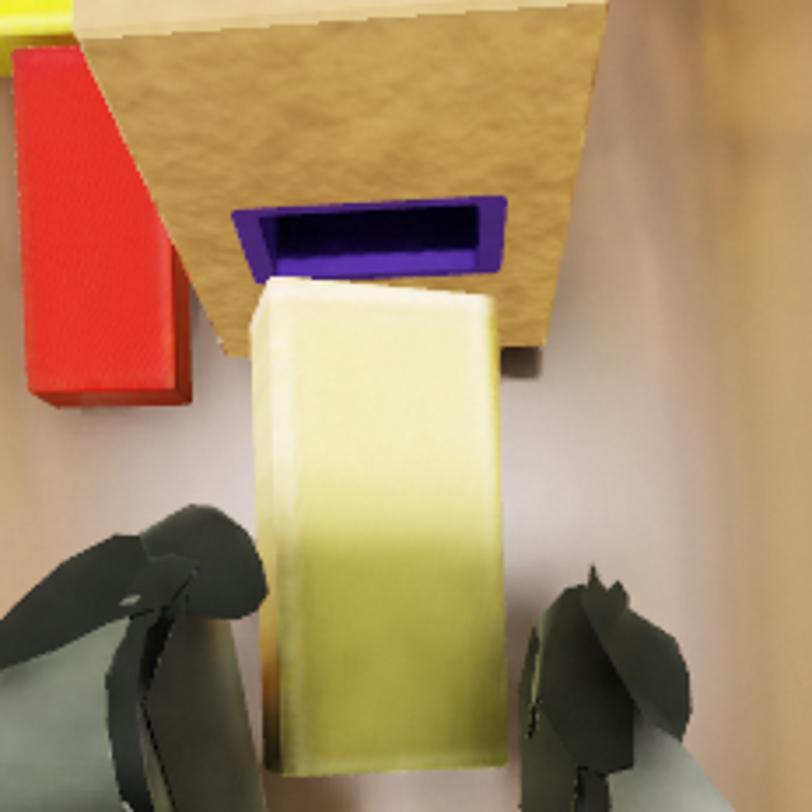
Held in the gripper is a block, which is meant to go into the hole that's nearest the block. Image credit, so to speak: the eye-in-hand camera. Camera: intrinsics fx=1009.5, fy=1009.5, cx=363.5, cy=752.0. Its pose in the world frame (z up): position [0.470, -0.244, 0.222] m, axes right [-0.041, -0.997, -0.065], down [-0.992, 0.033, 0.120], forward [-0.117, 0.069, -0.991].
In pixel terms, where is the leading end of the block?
x=371, y=307
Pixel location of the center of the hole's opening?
x=372, y=243
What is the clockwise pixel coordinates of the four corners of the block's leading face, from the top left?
x=268, y=272, x=500, y=293, x=459, y=337, x=249, y=320
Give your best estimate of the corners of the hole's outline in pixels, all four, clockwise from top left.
x=256, y=216, x=480, y=204, x=478, y=267, x=276, y=277
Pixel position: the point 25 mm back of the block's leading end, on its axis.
x=376, y=502
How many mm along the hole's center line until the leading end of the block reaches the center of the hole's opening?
16.2 mm
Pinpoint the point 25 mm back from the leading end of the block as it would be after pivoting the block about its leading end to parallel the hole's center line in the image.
x=371, y=496
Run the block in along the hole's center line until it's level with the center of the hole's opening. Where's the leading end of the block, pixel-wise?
x=371, y=187
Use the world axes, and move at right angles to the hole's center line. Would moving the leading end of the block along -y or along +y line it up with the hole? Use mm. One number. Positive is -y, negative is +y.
-0.7
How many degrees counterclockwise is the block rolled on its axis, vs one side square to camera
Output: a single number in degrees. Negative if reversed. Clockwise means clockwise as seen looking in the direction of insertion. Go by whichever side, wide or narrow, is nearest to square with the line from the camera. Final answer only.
-16
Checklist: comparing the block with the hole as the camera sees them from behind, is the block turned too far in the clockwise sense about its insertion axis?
Yes
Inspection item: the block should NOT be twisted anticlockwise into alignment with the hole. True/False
False
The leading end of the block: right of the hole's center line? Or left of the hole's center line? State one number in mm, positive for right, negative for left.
-0.1
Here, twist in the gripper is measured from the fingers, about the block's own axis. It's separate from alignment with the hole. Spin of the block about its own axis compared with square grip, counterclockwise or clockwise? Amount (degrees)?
18° clockwise
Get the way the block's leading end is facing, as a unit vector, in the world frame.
[1.00, -0.01, -0.09]
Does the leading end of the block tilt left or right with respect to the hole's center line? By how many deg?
1° left
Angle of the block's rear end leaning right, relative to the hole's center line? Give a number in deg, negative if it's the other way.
+1
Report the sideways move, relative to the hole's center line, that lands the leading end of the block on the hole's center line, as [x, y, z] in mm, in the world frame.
[-2.4, 0.7, -12.1]
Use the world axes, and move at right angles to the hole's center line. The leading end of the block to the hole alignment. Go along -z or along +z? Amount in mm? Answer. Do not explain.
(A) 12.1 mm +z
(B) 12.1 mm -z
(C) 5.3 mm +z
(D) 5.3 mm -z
B
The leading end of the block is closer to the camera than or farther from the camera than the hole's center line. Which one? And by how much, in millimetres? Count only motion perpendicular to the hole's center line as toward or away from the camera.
12.4 mm closer
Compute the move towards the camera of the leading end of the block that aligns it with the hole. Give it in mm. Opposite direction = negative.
-12.4
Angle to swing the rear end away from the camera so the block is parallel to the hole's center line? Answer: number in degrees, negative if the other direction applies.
-6
